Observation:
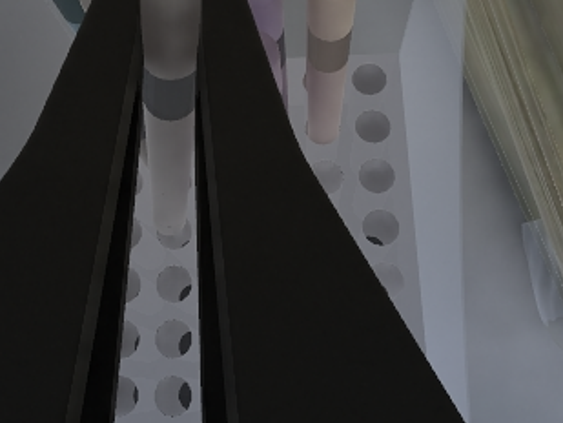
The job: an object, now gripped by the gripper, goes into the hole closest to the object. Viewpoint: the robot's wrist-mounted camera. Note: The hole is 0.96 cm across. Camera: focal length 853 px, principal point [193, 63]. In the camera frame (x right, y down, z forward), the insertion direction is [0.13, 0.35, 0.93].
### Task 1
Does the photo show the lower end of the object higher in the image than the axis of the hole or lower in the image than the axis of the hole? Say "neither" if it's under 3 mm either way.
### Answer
neither
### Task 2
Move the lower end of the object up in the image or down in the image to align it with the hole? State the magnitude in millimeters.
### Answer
1.6 mm down
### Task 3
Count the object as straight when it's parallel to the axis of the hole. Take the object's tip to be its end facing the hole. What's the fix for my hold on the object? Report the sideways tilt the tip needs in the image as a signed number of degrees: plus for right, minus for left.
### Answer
9°
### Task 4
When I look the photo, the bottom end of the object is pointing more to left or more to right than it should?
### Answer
left
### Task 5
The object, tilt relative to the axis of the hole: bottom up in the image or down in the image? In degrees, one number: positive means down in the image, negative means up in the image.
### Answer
1
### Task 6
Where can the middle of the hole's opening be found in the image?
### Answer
[174, 231]
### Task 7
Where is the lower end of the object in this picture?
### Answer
[169, 220]
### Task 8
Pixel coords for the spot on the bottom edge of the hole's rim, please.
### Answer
[174, 249]
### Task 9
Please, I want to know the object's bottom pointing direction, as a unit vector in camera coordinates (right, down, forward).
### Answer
[-0.03, 0.37, 0.93]
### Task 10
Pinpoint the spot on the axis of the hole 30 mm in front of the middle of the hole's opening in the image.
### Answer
[155, 209]
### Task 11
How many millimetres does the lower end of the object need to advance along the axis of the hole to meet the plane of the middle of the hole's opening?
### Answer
Can't tell exactly from nearly end-on: probably 0 to 17 mm. A look from the side would settle it.
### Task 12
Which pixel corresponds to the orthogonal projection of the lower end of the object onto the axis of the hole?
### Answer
[170, 226]
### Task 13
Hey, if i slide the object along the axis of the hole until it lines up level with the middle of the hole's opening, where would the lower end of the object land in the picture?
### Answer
[173, 225]
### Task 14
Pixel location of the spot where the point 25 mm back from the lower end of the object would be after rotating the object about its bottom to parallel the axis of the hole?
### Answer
[153, 200]
